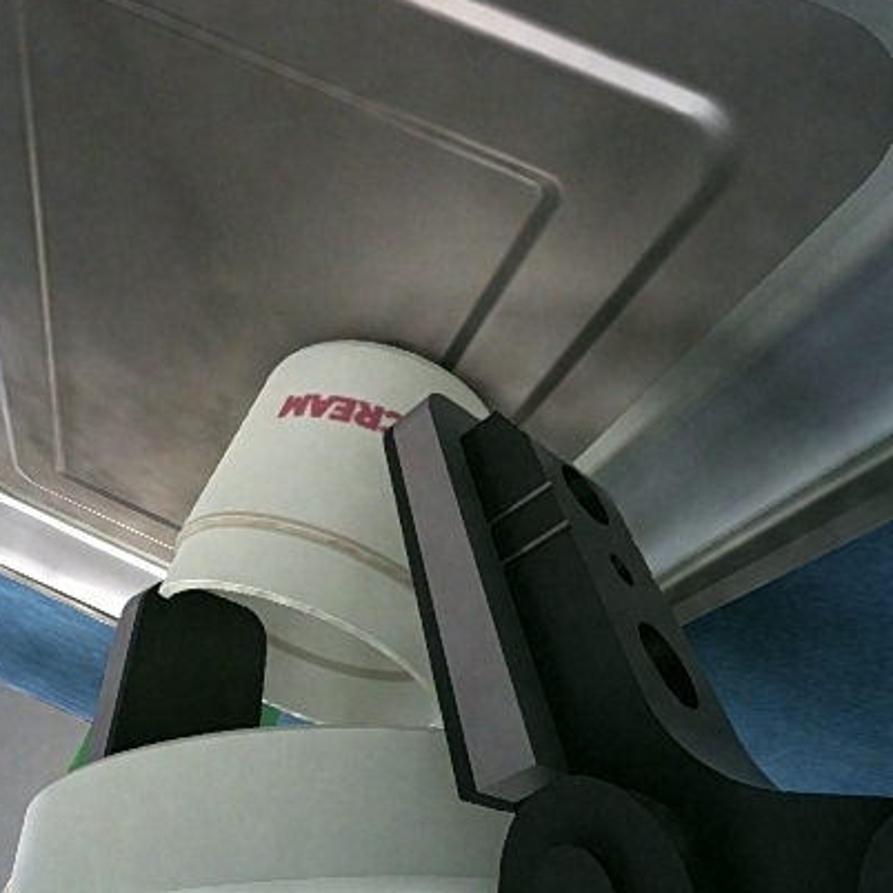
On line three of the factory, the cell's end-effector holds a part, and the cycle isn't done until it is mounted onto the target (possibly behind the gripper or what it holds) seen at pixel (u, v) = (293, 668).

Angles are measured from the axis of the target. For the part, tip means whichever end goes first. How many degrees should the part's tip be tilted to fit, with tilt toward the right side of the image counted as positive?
21.1°
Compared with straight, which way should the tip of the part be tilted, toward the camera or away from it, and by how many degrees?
Toward the camera, 5.3°
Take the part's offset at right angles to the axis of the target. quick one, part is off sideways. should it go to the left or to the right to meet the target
to the left
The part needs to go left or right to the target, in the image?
Left
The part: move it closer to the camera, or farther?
Farther
